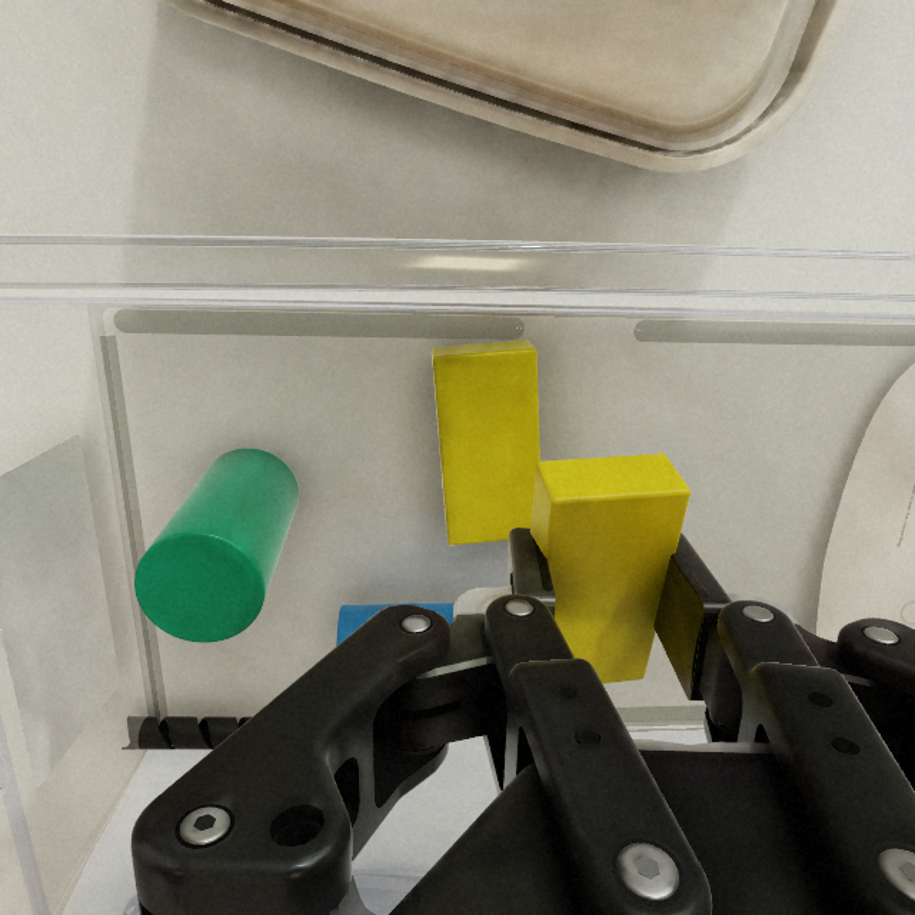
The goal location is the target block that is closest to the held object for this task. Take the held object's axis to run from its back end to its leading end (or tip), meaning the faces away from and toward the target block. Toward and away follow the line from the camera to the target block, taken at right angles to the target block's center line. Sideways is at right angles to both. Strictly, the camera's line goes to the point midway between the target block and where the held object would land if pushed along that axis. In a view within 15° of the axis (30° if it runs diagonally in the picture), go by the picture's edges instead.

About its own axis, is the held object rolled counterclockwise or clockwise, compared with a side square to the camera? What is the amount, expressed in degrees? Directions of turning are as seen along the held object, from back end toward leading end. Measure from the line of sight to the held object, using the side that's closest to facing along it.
clockwise, 24°

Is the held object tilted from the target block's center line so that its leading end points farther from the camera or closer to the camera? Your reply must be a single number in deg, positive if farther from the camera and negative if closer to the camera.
-14

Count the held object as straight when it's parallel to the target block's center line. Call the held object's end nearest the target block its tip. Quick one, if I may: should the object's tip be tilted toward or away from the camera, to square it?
Away

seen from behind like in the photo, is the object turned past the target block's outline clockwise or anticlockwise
clockwise

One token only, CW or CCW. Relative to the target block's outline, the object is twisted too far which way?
CW

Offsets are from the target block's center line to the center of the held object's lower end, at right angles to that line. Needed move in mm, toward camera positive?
18 mm

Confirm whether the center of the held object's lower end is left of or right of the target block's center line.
right

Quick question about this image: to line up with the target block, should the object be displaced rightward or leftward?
It should be displaced leftward.
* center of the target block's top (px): (490, 452)
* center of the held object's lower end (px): (585, 557)
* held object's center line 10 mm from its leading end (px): (598, 586)
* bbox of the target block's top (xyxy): [432, 347, 543, 547]
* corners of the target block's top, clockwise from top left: (432, 356), (538, 347), (543, 538), (447, 547)
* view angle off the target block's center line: 21°
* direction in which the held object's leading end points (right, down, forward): [-0.13, -0.55, 0.82]
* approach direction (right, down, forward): [-0.07, -0.34, 0.94]
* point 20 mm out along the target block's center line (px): (499, 477)
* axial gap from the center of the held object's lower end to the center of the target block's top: 44 mm
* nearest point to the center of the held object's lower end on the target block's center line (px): (513, 515)
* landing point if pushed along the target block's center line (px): (549, 487)
